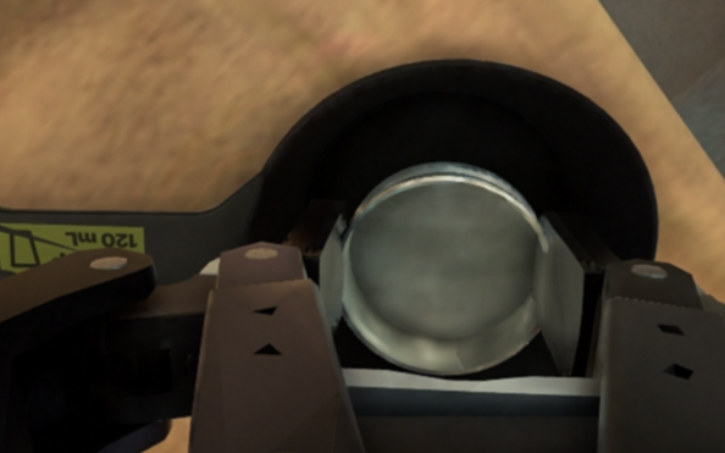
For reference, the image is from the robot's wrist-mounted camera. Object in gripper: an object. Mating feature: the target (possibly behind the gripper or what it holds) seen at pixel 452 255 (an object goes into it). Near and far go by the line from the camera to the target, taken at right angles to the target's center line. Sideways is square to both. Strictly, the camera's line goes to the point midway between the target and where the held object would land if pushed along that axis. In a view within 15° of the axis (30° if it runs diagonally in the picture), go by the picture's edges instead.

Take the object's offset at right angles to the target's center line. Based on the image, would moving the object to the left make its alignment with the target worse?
Yes

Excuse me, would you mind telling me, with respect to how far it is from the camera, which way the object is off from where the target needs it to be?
Too near the camera

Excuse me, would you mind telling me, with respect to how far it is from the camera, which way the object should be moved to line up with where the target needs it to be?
Farther from the camera

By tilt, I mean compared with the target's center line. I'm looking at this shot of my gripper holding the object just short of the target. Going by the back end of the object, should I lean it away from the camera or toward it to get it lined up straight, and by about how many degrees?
Toward the camera, 4.3°

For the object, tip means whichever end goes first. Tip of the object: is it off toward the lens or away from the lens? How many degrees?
Toward the lens, 4.3°

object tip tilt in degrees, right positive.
10.2

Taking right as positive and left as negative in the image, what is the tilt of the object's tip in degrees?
10.2°

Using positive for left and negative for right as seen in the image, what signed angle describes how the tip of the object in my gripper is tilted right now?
-10.2°
